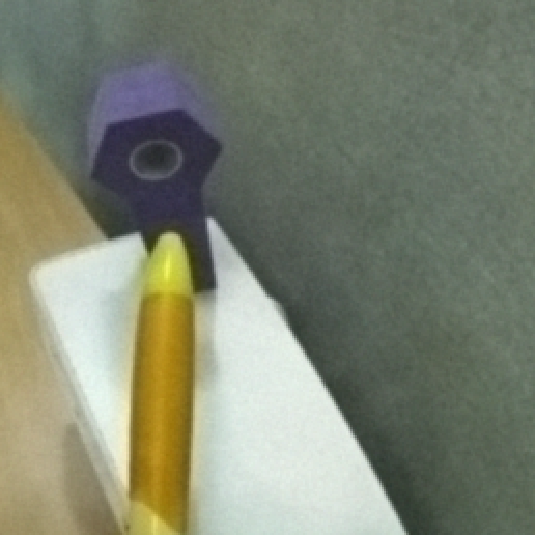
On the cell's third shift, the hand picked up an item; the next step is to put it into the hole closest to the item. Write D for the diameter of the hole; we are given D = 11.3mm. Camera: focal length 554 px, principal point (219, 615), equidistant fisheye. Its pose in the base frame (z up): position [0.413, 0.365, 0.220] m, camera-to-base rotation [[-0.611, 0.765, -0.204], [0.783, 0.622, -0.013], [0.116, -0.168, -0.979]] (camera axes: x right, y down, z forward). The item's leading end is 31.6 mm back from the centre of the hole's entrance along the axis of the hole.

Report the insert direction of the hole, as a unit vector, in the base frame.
[-0.68, -0.73, 0.00]

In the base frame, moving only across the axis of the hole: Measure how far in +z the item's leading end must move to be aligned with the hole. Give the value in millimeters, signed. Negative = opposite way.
-0.4

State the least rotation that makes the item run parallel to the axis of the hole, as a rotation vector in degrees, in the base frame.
[13, -12, 8]

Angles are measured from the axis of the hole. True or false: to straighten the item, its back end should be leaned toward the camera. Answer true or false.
true

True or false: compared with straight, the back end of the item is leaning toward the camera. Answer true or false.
false

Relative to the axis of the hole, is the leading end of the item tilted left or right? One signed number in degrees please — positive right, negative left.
11

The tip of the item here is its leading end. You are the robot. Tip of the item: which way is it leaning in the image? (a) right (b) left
a

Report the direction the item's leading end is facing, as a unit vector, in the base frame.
[-0.74, -0.60, 0.31]
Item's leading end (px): (170, 237)
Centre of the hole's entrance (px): (156, 160)
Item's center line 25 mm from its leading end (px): (165, 343)
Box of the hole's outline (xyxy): [132, 142, 179, 177]
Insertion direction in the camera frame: [-0.16, -0.98, 0.15]
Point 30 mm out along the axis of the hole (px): (169, 233)
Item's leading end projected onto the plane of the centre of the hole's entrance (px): (156, 159)
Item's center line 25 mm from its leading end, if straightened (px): (185, 323)
